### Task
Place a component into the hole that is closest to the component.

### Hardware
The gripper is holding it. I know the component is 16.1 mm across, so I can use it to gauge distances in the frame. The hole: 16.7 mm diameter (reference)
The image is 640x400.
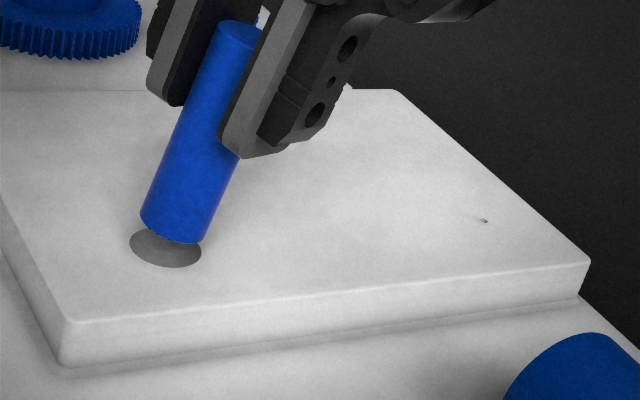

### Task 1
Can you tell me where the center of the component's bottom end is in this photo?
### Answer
(171, 225)

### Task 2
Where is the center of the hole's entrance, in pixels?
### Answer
(165, 246)

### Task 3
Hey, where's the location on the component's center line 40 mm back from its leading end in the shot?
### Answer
(237, 74)

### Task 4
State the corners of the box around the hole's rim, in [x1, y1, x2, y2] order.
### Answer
[129, 227, 201, 267]

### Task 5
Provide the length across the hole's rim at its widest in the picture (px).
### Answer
72 px

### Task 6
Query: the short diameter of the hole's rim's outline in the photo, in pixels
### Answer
38 px

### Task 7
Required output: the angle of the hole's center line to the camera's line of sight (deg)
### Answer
58°

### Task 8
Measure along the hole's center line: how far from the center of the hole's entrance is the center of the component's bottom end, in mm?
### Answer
6.4 mm

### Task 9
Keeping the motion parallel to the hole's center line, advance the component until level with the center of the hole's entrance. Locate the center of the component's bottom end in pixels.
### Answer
(167, 247)

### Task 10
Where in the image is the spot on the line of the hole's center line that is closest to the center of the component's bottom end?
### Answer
(170, 223)

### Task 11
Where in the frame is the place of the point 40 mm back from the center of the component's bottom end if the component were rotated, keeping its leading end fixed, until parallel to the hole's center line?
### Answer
(204, 68)

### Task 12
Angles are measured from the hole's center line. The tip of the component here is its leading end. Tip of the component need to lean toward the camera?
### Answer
No

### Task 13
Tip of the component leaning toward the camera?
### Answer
Yes

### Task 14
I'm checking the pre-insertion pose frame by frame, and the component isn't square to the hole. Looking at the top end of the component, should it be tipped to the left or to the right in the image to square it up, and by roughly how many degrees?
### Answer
To the left, about 10°

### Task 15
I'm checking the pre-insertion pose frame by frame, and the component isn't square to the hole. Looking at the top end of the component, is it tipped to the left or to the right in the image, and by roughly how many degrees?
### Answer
To the right, about 10°
